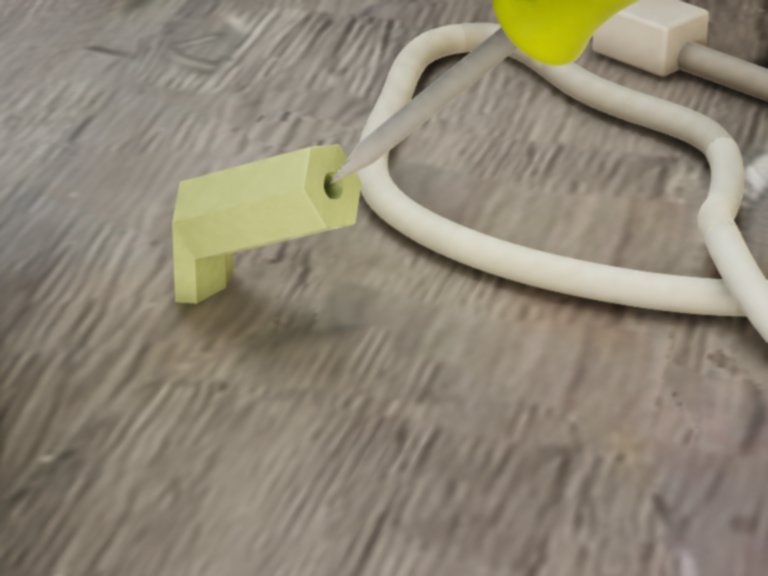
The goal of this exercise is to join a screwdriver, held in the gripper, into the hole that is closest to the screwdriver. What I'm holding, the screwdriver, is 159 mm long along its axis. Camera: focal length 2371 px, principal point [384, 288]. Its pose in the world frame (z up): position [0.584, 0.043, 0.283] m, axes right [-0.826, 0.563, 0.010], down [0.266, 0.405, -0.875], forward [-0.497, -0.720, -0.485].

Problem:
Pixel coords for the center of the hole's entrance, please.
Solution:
[333, 185]
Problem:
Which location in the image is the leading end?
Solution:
[335, 177]
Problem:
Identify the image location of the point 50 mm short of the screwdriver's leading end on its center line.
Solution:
[469, 69]
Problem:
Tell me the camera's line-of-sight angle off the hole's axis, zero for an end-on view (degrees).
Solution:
52°
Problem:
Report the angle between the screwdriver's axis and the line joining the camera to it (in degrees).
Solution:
49°
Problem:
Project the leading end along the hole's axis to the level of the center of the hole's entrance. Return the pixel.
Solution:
[331, 178]
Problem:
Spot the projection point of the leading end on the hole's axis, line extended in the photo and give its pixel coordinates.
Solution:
[337, 184]
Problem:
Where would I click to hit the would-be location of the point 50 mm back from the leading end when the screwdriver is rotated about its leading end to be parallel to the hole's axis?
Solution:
[509, 133]
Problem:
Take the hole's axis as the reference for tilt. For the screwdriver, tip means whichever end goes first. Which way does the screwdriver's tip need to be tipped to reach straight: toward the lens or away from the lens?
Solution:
Toward the lens, by 6°.
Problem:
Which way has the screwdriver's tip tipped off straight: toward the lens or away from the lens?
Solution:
Away from the lens, by 6°.
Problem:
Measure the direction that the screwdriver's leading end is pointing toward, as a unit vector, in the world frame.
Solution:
[0.28, -0.64, -0.72]
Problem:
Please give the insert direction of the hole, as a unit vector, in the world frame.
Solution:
[0.38, -0.81, -0.45]
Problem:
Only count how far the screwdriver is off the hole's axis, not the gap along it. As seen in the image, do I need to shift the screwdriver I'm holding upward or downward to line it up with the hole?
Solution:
downward
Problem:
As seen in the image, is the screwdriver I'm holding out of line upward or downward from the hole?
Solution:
upward
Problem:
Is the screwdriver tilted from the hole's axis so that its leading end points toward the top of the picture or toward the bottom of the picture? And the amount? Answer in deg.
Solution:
Down, 18°
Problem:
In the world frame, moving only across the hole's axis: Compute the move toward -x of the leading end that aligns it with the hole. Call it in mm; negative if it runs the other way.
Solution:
0
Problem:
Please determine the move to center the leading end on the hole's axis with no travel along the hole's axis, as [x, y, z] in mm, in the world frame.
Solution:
[-0.1, 0.7, -1.4]
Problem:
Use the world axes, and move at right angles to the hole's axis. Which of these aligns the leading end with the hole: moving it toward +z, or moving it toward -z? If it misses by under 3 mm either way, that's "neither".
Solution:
neither
